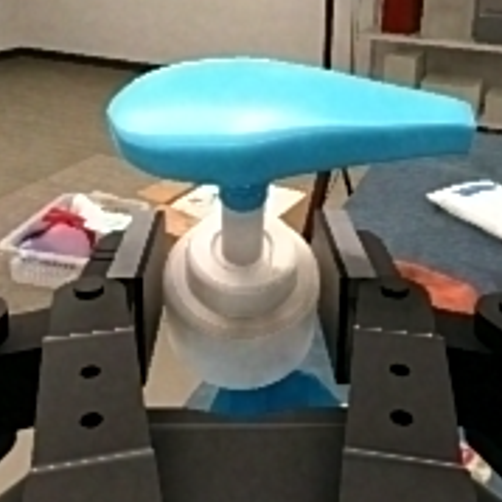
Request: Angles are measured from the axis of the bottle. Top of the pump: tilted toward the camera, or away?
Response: Toward

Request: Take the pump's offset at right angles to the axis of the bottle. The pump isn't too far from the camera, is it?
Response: Yes, it is.

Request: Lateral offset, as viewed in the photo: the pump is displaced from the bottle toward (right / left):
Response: Left
